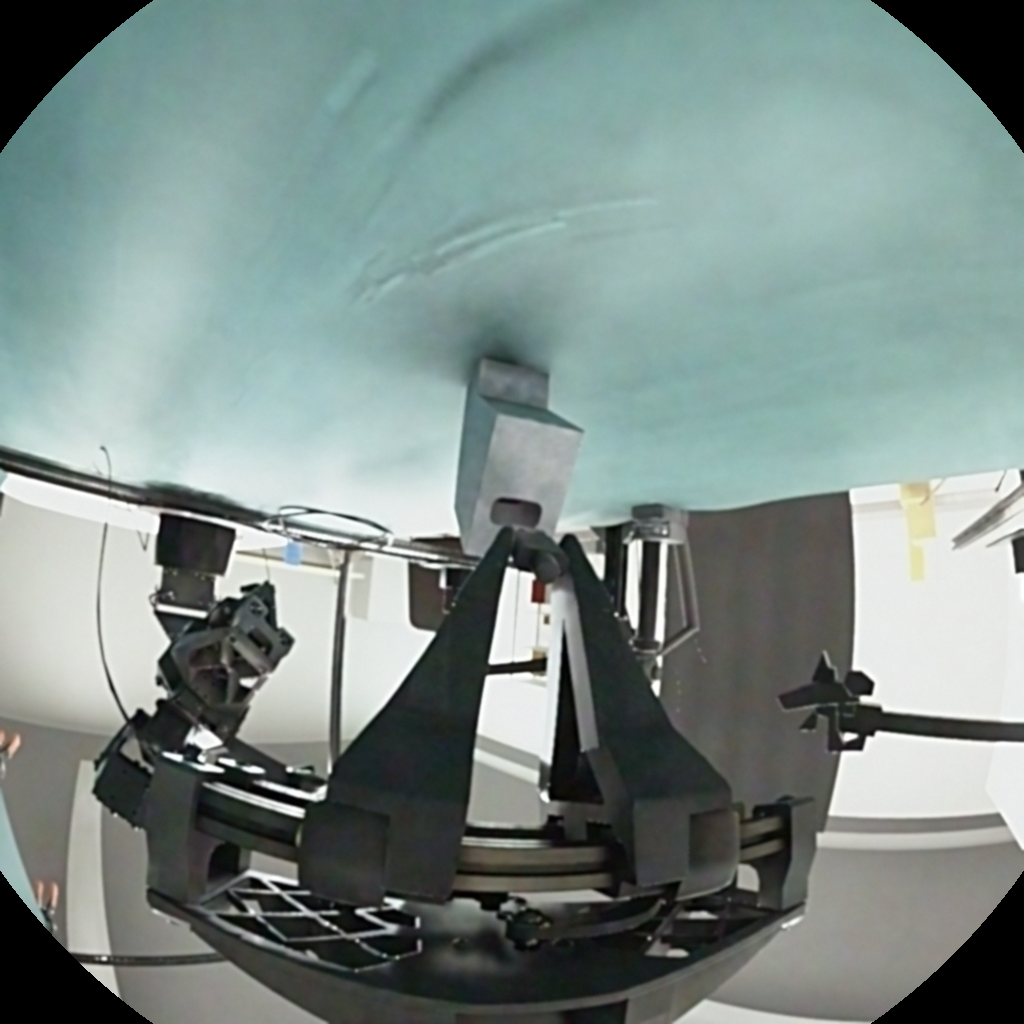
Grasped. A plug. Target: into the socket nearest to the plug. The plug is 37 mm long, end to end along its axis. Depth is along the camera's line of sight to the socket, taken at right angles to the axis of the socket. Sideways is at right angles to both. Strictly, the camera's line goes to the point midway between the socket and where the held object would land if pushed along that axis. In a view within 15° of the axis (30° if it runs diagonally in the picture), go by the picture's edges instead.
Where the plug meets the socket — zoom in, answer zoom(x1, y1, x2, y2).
zoom(460, 480, 630, 650)
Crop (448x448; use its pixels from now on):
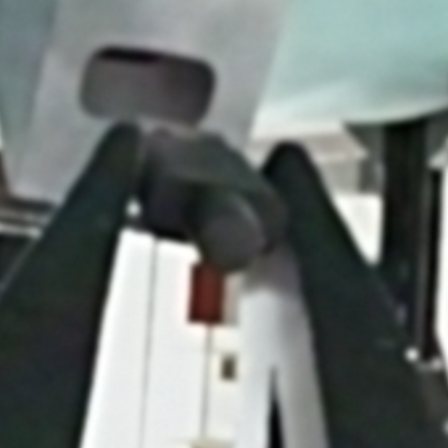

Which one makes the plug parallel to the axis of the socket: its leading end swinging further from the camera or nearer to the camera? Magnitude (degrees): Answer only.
Nearer, 13°

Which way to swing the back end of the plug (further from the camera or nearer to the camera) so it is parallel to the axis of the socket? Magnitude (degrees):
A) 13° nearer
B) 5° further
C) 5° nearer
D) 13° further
D

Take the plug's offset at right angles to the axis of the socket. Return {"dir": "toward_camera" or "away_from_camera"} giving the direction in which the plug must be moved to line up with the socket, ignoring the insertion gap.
{"dir": "toward_camera"}

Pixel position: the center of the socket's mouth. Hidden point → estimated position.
(148, 88)

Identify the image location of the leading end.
(173, 140)

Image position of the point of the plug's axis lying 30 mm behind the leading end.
(216, 220)

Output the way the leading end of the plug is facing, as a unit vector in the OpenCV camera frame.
[-0.11, -0.21, 0.97]

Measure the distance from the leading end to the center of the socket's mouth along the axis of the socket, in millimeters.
4 mm

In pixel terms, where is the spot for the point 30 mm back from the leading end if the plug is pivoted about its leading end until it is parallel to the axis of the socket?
(246, 269)

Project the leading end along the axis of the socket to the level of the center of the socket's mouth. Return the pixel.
(165, 127)
